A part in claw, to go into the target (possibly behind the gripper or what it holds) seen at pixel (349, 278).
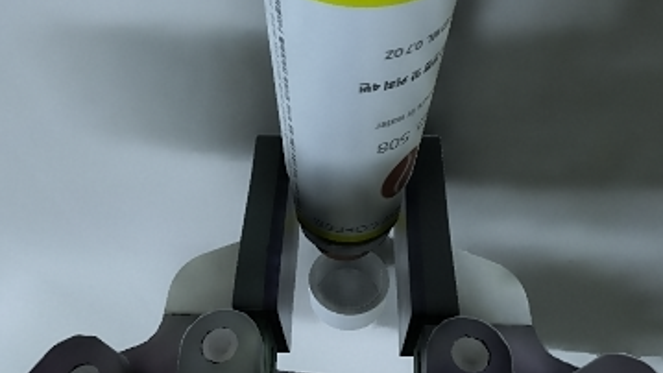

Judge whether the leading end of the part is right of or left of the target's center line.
left

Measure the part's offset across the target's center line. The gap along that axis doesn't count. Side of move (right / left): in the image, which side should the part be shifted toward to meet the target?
Right

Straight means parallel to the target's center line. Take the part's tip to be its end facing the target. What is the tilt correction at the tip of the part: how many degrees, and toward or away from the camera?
7° toward the camera

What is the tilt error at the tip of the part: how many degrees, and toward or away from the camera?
7° away from the camera

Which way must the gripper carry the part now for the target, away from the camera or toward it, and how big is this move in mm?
Toward the camera, 2.3 mm.

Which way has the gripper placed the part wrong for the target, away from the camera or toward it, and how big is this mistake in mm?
Away from the camera, 2.3 mm.

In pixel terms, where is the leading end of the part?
(344, 230)

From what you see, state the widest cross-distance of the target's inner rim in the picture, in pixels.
67

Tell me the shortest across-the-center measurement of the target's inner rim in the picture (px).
58

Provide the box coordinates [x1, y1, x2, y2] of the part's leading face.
[310, 201, 379, 261]

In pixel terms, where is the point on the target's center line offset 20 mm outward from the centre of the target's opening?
(352, 234)

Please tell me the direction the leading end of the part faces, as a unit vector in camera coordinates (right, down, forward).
[0.01, 0.48, 0.88]

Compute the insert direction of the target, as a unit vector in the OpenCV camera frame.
[0.01, 0.59, 0.81]

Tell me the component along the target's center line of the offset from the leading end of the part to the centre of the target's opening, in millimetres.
18.2

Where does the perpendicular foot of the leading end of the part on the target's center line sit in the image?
(352, 239)

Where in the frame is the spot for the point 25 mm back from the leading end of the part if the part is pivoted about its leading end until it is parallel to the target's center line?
(349, 156)

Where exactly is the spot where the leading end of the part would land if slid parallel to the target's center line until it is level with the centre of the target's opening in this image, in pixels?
(342, 270)

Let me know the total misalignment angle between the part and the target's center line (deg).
7
